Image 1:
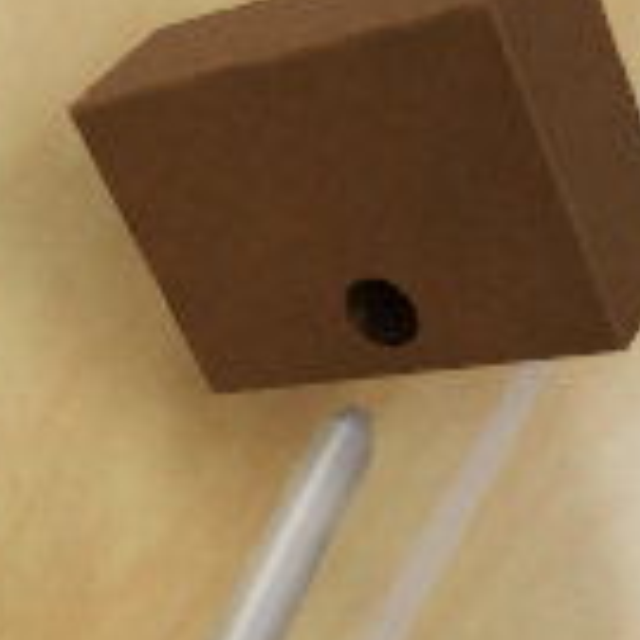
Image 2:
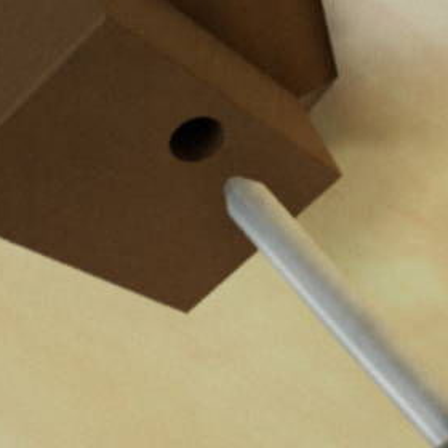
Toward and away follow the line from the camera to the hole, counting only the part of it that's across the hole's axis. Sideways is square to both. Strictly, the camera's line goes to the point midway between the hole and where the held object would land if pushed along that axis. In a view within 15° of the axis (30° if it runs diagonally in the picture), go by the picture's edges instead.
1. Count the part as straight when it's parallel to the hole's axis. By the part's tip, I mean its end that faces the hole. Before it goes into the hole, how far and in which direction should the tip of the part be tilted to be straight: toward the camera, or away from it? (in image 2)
2° toward the camera
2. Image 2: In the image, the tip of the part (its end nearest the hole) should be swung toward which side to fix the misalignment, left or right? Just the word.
right
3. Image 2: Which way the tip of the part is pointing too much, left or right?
It points too much to the left.
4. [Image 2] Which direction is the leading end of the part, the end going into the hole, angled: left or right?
left
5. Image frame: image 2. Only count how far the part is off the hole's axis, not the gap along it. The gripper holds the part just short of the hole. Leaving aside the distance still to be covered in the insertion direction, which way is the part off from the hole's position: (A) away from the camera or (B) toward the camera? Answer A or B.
B
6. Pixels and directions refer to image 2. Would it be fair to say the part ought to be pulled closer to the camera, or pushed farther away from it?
pushed
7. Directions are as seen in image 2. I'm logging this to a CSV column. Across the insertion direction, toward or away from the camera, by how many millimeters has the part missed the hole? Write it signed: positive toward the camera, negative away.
4.2
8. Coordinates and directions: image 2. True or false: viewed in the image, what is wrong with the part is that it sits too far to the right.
True
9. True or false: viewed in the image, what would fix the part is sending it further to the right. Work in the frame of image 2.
False
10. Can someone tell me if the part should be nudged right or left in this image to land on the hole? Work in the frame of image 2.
It should be nudged left.
